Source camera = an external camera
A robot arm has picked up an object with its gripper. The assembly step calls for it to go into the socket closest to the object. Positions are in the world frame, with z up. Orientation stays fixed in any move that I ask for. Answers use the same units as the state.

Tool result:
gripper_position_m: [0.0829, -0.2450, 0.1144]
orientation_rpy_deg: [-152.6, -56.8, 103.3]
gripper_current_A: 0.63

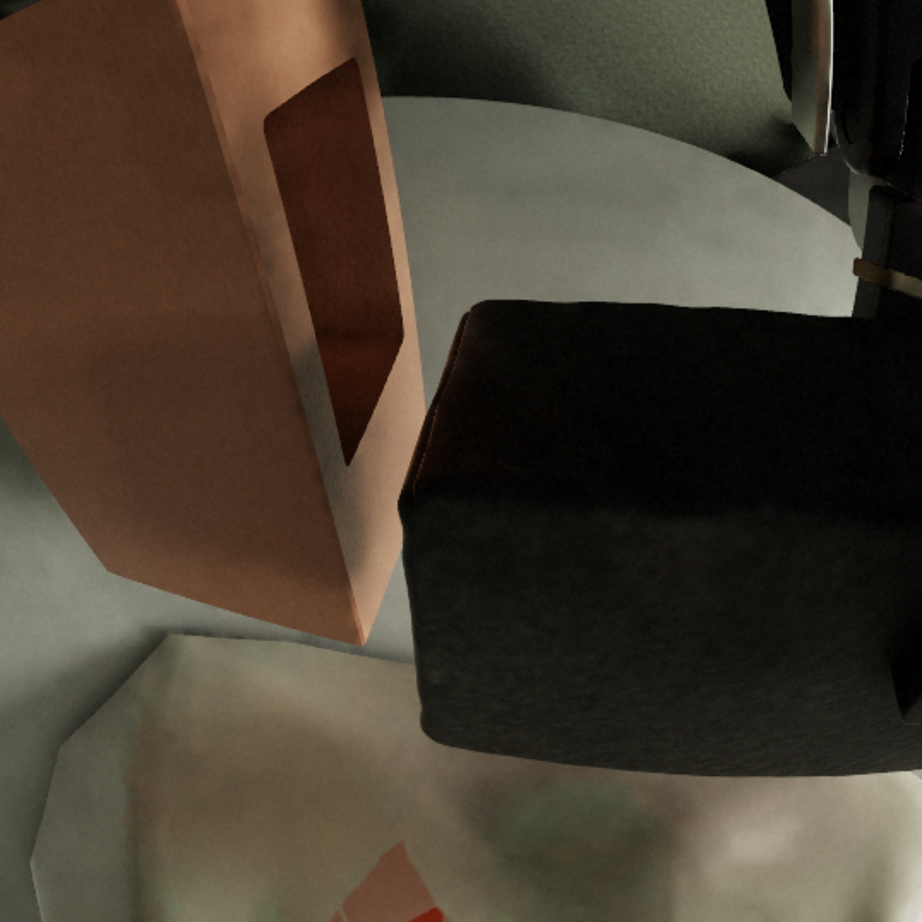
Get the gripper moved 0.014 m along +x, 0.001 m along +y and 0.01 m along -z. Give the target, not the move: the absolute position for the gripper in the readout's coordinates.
[0.0969, -0.2440, 0.1044]
